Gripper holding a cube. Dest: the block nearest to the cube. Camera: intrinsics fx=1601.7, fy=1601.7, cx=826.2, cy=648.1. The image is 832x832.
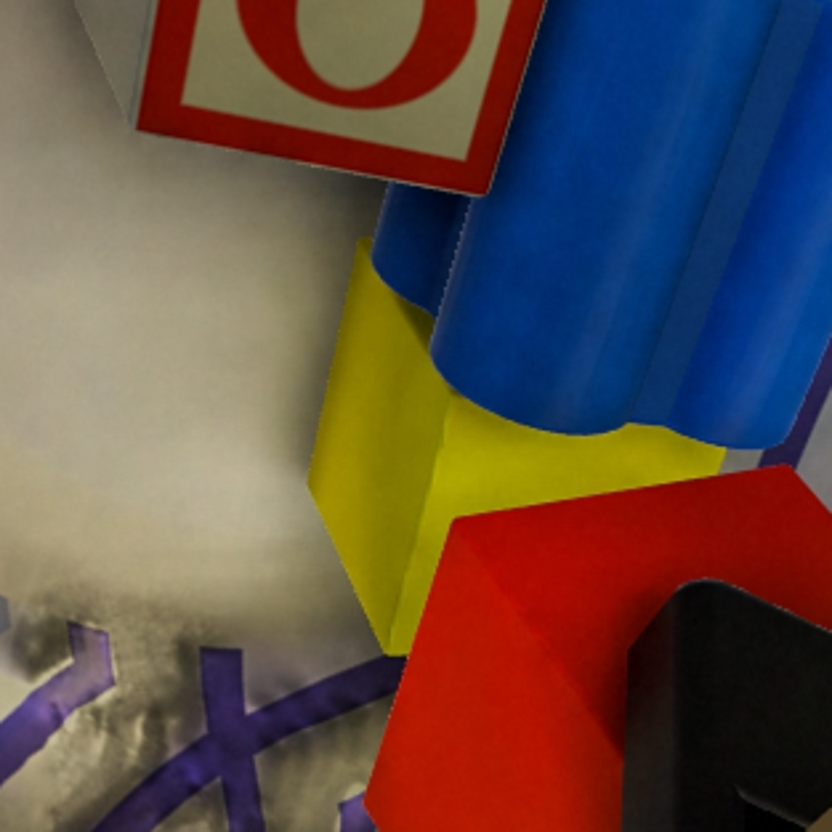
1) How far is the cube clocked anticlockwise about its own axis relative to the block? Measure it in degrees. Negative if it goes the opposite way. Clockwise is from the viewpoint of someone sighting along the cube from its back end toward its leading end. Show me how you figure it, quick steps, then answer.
Across its leading end, its midline runs from (400, 671) to (724, 597)
Matched to the block, that would run from (403, 664) to (721, 602)
So it's rolled about 3° anticlockwise
Answer: 3
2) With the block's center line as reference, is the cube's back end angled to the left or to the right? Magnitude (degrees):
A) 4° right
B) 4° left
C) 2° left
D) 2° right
A
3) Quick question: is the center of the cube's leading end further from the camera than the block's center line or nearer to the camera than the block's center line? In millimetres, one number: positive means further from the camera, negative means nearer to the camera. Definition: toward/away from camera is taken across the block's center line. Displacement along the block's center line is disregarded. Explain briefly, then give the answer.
Leading end at (575, 631), block at (564, 535)
Gap along the axis ≈ 28.6 mm
Pushed straight on, it lands at (452, 425)
Its miss has a component of 151.3 px nearer to the camera
Scale that way ≈ 8.69 px/mm
Offset = 151.3 / 8.69 = 17.4 mm
Answer: -17.4
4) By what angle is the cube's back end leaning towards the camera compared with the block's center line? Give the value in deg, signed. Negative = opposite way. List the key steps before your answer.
Leading end at (575, 631)
10 mm back along its center line: (646, 728)
If it were straight, that would be at (627, 718)
The difference has a component of 21.2 px further from the camera
At about 9.15 px/mm, that's 21.2 / 9.15 = 2.3 mm
Its back end leans asin(2.3 / 10) = 13° that way, so its leading end points nearer to the camera
Answer: -13
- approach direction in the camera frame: [-0.47, -0.62, 0.63]
